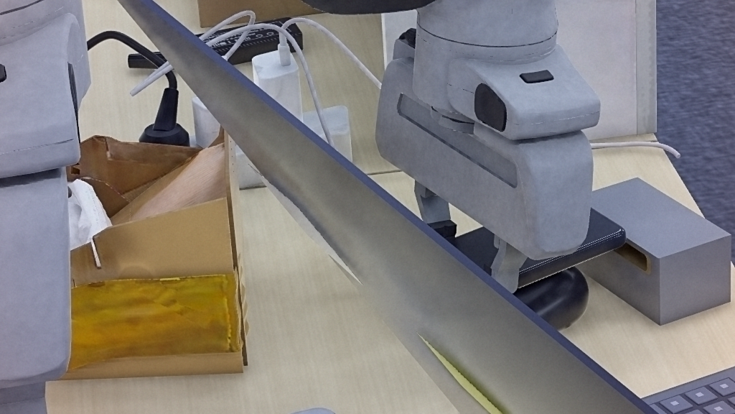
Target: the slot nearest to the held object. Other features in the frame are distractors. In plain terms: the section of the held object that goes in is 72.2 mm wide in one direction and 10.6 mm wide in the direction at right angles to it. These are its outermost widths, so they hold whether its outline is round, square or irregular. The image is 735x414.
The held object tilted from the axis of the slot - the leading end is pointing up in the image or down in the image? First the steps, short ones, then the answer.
Leading end at (599, 216)
50 mm back along its center line: (538, 241)
If it were straight, that would be at (536, 236)
The difference has a component of 5.0 px down in the image
At about 1.51 px/mm, that's 5.0 / 1.51 = 3.3 mm
Its rear end leans asin(3.3 / 50) = 4° that way, so its leading end points up in the image
So: up
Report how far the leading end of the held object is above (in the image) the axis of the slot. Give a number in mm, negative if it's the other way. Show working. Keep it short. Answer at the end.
Leading end at (599, 216), slot at (615, 243)
Gap along the axis ≈ 2.8 mm
Pushed straight in, it lands at (603, 215)
Its miss has a component of 29.9 px up in the image
Scale that way ≈ 1.5 px/mm
Offset = 29.9 / 1.5 = 19.9 mm
So: +19.9
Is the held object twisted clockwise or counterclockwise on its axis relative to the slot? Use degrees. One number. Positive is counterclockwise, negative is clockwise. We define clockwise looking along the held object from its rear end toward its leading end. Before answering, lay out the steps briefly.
Across its leading end, its midline runs from (599, 210) to (600, 223)
Matched to the slot, that would run from (599, 210) to (600, 223)
So it's rolled about 0°
So: 0
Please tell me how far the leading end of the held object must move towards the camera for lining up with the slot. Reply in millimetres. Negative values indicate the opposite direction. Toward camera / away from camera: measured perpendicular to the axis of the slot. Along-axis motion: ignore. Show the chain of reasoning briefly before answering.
Leading end at (599, 216), slot at (615, 243)
Gap along the axis ≈ 2.8 mm
Pushed straight in, it lands at (603, 215)
Its miss has a component of 2.7 px away from the camera
Scale that way ≈ 0.74 px/mm
Offset = 2.7 / 0.74 = 3.6 mm
So: +3.6
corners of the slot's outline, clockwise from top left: (584, 214), (646, 256), (647, 272), (584, 231)
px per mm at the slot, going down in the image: 1.5
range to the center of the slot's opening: 153.5 cm
